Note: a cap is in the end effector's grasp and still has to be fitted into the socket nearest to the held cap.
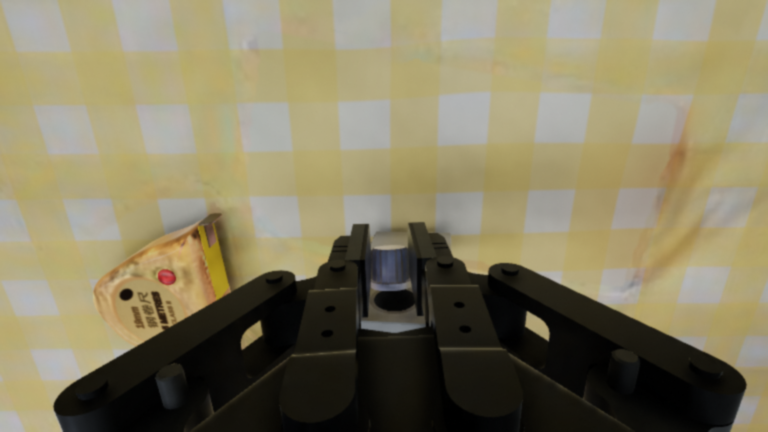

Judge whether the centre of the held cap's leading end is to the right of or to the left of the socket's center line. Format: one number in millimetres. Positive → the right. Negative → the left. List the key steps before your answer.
Leading end at [391, 286], socket at [395, 299]
Gap along the axis ≈ 6.5 mm
Pushed straight in, it lands at [391, 299]
Its miss has a component of 3.5 px to the left
Scale that way ≈ 2.35 px/mm
Offset = 3.5 / 2.35 = 1.5 mm
So: -1.5
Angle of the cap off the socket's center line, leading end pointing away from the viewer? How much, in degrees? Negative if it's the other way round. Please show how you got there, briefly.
Leading end at [391, 286]
10 mm back along its center line: [390, 262]
If it were straight, that would be at [390, 264]
The difference has a component of 3.2 px away from the viewer
At about 1.1 px/mm, that's 3.2 / 1.1 = 2.9 mm
Its back end leans asin(2.9 / 10) = 17° that way, so its leading end points toward the viewer
So: -17
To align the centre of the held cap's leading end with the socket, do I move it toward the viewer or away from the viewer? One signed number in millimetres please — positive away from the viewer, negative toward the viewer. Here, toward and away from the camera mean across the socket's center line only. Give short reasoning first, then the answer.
Leading end at [391, 286], socket at [395, 299]
Gap along the axis ≈ 6.5 mm
Pushed straight in, it lands at [391, 299]
Its miss has a component of 0.2 px toward the viewer
Scale that way ≈ 1.28 px/mm
Offset = 0.2 / 1.28 = 0.2 mm
So: 0.2
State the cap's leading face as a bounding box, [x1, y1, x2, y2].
[370, 281, 411, 291]
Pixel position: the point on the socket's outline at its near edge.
[395, 311]
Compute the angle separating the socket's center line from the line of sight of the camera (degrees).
58
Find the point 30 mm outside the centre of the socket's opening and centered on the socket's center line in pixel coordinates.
[392, 233]
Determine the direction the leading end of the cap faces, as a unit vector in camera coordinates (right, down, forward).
[0.04, 1.00, 0.05]
